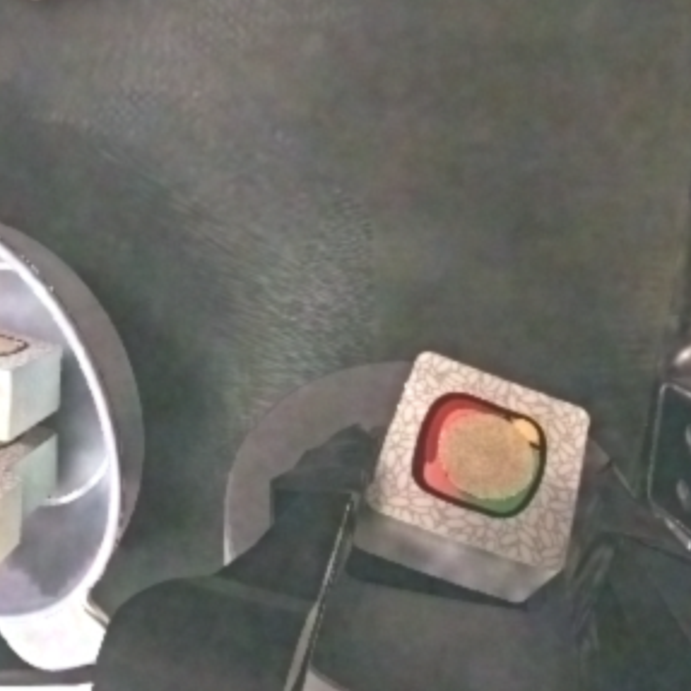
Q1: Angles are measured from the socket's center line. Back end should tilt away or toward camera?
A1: away

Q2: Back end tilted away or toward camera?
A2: toward

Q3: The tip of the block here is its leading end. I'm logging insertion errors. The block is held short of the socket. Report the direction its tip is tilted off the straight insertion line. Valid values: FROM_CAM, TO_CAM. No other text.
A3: FROM_CAM

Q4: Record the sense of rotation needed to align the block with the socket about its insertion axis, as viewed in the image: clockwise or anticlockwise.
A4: anticlockwise

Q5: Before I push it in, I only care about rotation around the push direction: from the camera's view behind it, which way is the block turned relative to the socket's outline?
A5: Clockwise

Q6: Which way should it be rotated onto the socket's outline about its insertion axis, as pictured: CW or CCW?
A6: CCW

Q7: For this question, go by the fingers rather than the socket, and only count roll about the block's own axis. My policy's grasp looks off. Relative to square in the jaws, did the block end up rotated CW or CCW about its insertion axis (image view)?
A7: CW

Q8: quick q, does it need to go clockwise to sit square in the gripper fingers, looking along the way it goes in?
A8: no
